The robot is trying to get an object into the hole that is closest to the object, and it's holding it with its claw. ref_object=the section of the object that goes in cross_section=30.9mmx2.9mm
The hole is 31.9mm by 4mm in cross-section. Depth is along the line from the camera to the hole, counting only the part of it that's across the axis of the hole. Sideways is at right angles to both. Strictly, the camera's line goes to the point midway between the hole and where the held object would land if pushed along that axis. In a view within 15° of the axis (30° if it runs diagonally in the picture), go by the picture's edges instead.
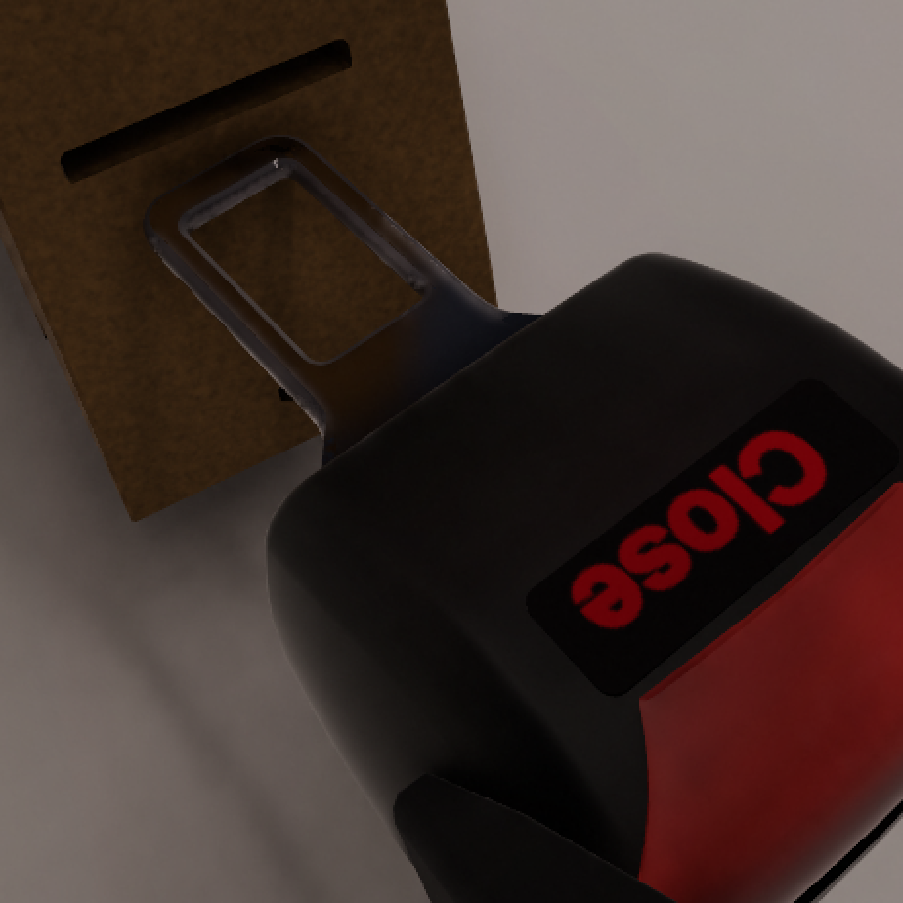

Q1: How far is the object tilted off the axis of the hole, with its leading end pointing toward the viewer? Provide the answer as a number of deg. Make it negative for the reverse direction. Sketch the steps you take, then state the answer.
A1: Leading end at x=209, y=174
50 mm back along its center line: x=535, y=490
If it were straight, that would be at x=424, y=495
The difference has a component of 76.8 px away from the viewer
At about 7.42 px/mm, that's 76.8 / 7.42 = 10.4 mm
Its rear end leans asin(10.4 / 50) = 12° that way, so its leading end points toward the viewer
Answer: 12
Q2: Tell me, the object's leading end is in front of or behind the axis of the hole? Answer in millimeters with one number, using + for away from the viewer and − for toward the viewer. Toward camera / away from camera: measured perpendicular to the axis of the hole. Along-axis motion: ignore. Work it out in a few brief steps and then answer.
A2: Leading end at x=209, y=174, hole at x=209, y=109
Gap along the axis ≈ 1.5 mm
Pushed straight in, it lands at x=204, y=166
Its miss has a component of 44.1 px away from the viewer
Scale that way ≈ 7.79 px/mm
Offset = 44.1 / 7.79 = 5.7 mm
Answer: 5.7
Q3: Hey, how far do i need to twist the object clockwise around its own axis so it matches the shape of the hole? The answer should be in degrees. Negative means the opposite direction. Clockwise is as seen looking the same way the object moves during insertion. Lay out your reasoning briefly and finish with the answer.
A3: Across its leading end, its midline runs from x=136, y=215 to x=279, y=134
Matched to the hole, that would run from x=136, y=218 to x=278, y=131
So it's rolled about 2° clockwise
Answer: -2
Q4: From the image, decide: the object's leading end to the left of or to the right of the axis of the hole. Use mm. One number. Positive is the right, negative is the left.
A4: -3.8
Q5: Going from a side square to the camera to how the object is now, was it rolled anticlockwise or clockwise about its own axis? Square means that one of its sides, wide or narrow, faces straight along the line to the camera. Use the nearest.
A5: clockwise
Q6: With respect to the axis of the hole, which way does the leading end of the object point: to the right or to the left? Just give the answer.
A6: left
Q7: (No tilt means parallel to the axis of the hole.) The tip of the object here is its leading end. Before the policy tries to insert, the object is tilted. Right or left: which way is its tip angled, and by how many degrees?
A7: Left, 9 degrees
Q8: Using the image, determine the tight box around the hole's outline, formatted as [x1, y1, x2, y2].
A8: [59, 39, 351, 183]
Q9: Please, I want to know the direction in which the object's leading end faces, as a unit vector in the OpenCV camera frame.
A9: [-0.62, -0.54, 0.56]
